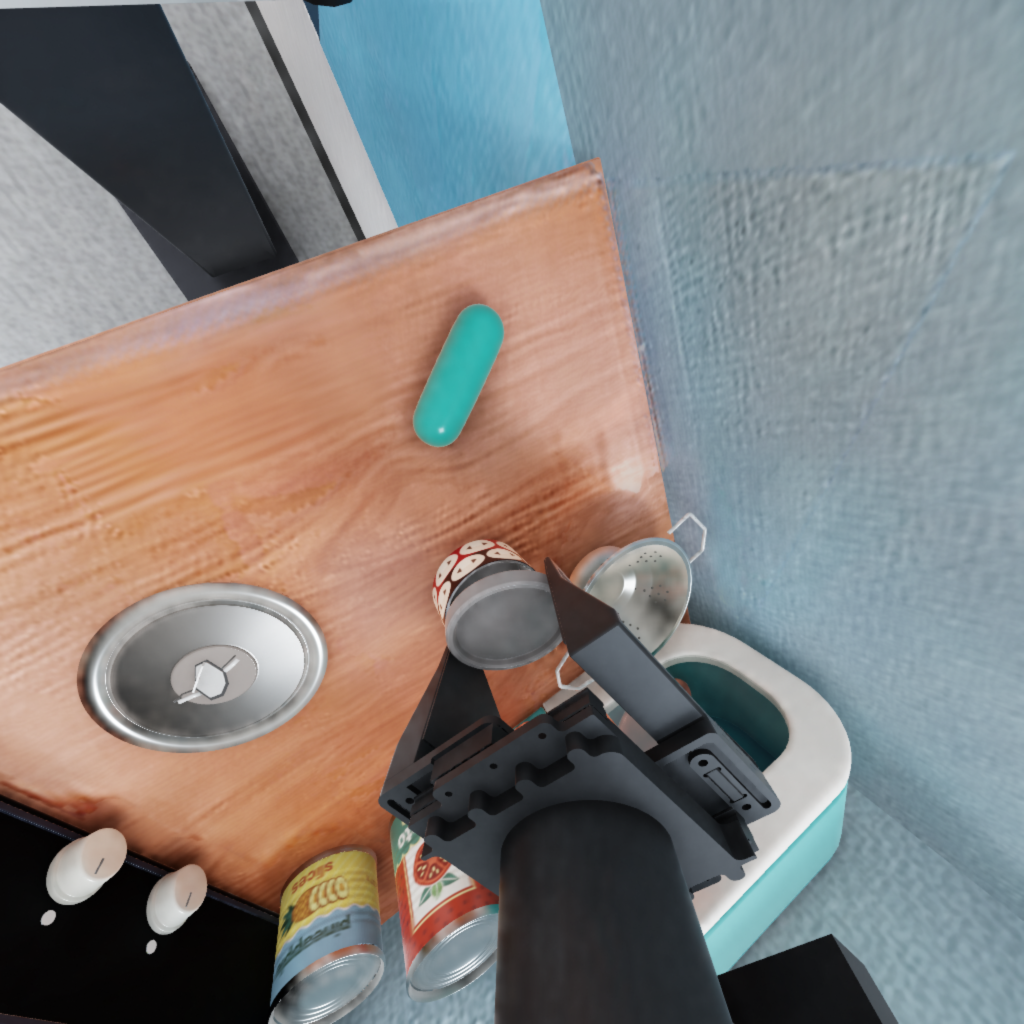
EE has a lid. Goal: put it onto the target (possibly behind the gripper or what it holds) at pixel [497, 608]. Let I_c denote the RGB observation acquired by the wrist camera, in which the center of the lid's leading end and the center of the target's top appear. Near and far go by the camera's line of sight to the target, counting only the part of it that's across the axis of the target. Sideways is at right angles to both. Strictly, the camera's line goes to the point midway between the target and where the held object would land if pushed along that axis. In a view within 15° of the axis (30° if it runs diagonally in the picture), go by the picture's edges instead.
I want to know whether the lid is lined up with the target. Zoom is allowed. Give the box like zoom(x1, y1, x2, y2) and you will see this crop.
zoom(400, 520, 620, 740)
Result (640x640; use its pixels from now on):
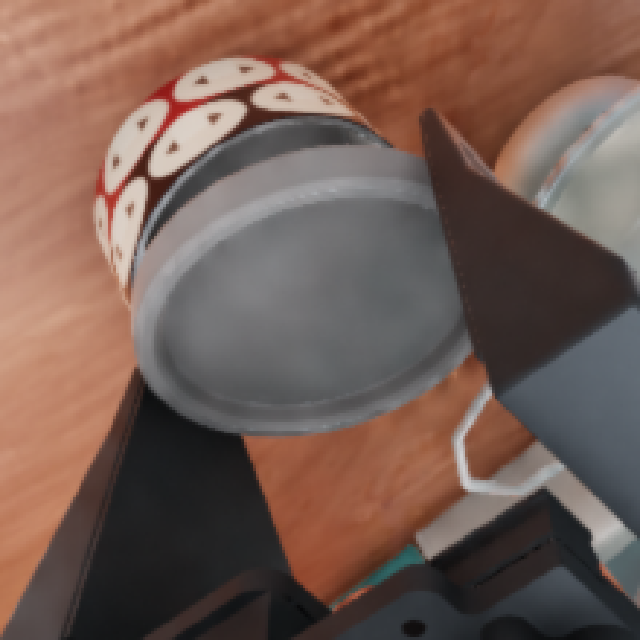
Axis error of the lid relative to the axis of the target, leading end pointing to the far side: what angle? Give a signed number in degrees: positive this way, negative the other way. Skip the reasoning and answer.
-7
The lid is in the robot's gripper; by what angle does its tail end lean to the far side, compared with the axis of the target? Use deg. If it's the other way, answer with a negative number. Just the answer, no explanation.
7
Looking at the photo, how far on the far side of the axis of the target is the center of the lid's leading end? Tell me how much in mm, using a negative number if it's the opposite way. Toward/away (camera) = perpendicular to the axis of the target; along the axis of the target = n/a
-7.1
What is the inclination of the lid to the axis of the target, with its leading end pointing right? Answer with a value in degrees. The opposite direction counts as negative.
16
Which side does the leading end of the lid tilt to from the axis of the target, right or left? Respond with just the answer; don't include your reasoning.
Right
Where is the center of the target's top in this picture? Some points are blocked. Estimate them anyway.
(283, 257)
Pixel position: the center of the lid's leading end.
(315, 281)
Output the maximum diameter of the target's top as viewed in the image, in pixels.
319
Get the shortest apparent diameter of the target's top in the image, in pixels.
244
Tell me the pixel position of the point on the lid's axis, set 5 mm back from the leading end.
(320, 302)
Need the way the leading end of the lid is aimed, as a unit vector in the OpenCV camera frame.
[-0.21, -0.54, 0.81]
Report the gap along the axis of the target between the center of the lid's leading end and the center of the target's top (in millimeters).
19.3
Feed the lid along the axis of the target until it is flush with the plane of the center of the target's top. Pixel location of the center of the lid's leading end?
(276, 227)
